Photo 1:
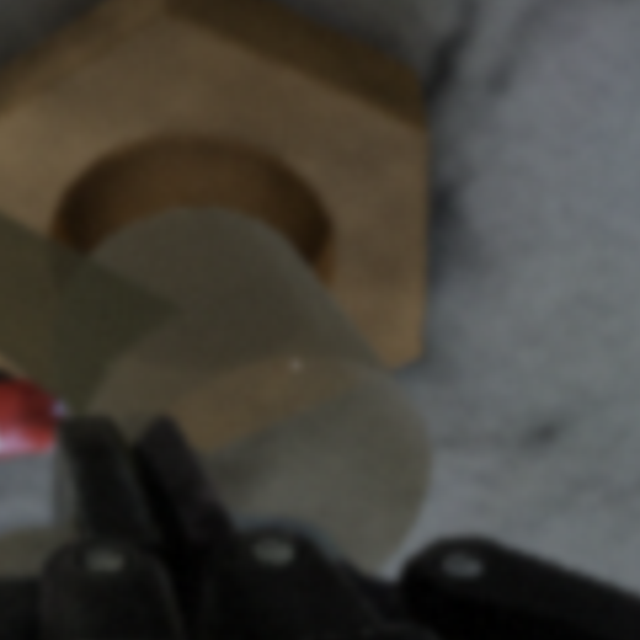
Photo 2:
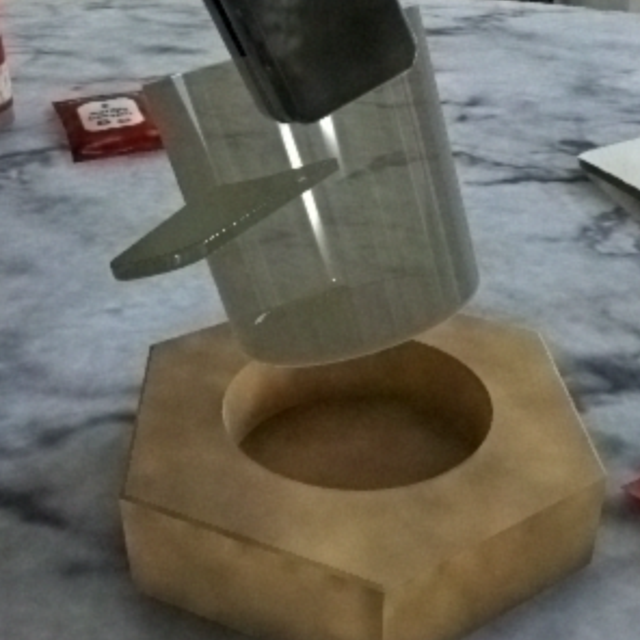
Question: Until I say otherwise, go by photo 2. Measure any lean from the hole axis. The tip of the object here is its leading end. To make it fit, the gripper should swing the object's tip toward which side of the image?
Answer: Left
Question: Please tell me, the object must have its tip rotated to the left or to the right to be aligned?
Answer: To the left.
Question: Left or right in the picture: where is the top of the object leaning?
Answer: Left
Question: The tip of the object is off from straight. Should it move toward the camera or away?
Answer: away
